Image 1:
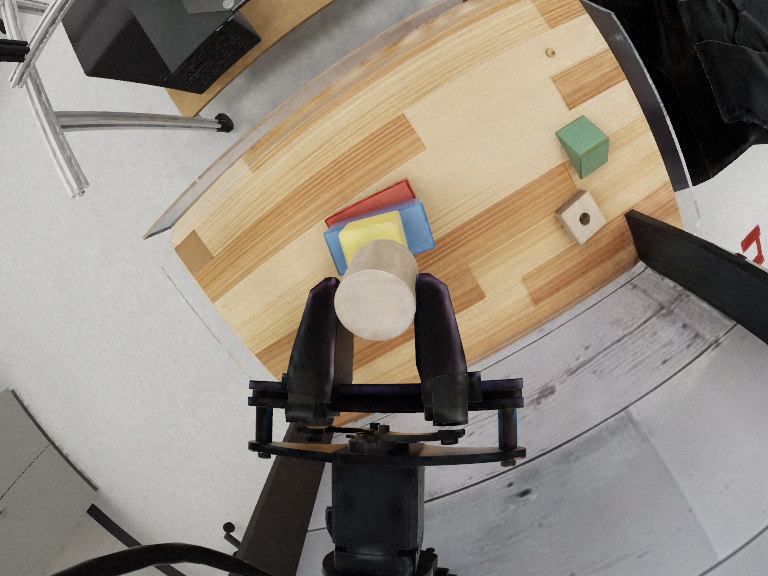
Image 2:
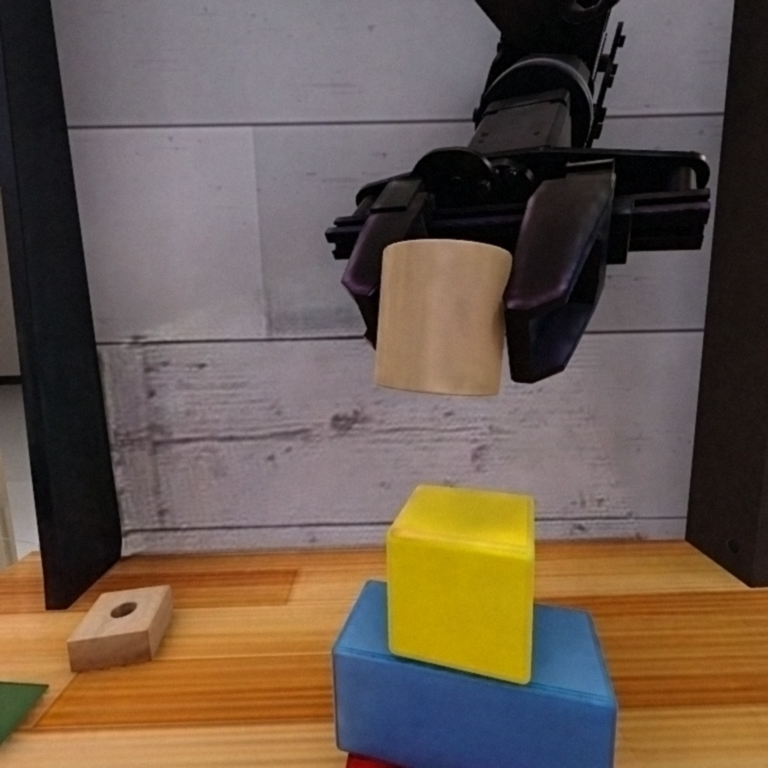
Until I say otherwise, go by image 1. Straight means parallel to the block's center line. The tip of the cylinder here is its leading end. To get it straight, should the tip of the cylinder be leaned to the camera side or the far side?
Lean it 6.8° to the far side.
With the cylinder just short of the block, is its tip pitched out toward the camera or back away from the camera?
Out toward the camera
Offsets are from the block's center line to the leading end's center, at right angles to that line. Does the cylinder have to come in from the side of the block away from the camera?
No
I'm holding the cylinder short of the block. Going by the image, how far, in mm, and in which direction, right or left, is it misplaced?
6.6 mm, right
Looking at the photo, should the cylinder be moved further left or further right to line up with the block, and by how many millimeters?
Further left, 6.6 mm
